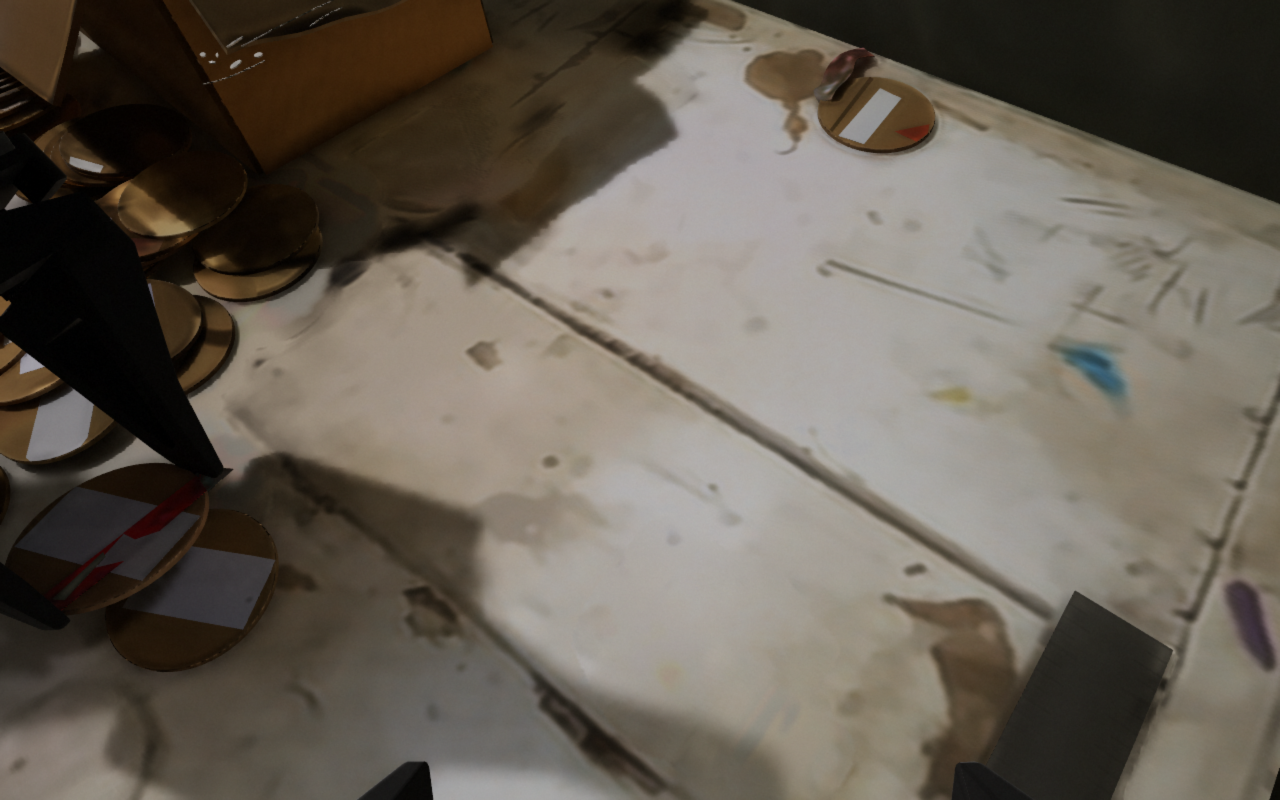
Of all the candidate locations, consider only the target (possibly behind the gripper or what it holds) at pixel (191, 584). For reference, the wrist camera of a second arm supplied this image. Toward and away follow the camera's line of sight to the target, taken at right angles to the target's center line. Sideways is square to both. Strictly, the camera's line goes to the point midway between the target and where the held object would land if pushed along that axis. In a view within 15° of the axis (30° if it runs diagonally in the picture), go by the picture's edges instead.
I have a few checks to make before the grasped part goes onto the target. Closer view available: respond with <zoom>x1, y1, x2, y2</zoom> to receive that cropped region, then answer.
<zoom>0, 380, 400, 780</zoom>
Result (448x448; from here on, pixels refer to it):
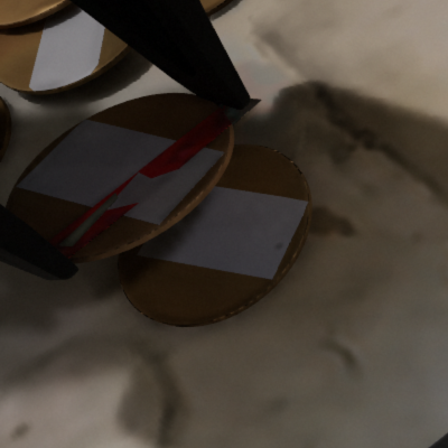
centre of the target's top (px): (214, 229)
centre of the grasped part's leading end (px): (125, 173)
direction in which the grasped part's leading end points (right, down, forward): [0.06, 0.73, 0.68]
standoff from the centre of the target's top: 32.0 mm
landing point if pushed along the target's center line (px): (191, 215)
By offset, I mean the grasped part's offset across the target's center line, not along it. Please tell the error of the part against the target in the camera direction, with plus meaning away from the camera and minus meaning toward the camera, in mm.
+9.8 mm
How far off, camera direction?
9.8 mm too far from the camera.
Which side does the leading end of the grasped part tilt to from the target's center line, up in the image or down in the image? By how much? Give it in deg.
down, 12°
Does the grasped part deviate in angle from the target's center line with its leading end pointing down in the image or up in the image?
down
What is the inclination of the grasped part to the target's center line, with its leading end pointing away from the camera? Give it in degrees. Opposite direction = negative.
-8
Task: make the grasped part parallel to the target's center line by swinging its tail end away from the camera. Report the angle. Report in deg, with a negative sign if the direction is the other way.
-8
